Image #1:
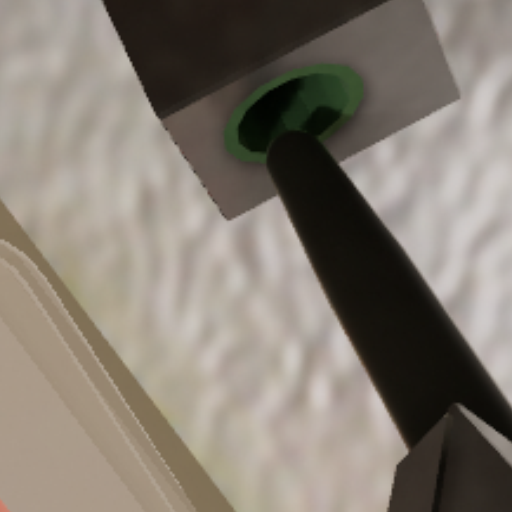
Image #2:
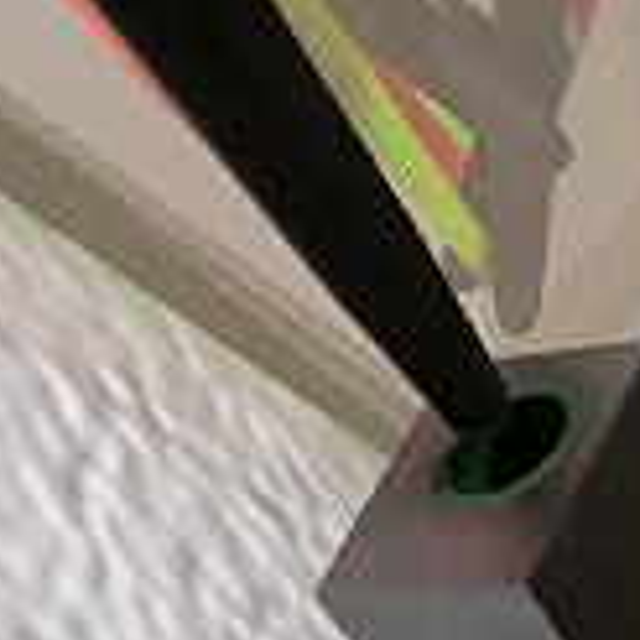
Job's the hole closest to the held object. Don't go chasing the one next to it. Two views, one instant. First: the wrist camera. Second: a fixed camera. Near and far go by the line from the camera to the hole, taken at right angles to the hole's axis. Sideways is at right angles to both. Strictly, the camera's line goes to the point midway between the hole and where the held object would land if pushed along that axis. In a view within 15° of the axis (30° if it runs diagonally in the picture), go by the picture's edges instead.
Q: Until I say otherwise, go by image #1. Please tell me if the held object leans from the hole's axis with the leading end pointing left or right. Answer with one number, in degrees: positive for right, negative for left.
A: -4.0
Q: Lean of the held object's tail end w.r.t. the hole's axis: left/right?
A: right
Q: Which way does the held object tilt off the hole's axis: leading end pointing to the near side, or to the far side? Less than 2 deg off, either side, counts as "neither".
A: neither
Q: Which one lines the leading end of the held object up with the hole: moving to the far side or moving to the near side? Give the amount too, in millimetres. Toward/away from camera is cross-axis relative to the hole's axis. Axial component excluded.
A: near side, 2 mm
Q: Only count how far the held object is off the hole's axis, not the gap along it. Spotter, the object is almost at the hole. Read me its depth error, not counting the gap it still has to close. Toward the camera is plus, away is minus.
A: -2 mm
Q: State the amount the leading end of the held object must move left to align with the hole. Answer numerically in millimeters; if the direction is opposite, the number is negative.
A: -2
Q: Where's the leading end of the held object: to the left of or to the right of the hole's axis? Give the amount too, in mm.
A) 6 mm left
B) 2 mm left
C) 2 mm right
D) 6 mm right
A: B
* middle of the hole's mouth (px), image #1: (294, 114)
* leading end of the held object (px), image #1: (285, 141)
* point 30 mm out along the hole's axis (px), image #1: (442, 402)
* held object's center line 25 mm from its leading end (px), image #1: (423, 366)
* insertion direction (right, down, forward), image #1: [-0.43, -0.74, 0.52]
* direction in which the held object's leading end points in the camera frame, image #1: [-0.49, -0.70, 0.52]
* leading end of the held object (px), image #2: (489, 420)
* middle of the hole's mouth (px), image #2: (506, 444)
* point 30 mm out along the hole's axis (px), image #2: (263, 72)
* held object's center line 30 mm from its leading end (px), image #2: (233, 70)
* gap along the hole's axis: 1 mm
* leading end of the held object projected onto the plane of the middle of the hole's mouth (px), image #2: (494, 428)
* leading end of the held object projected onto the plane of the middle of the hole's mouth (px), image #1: (281, 135)
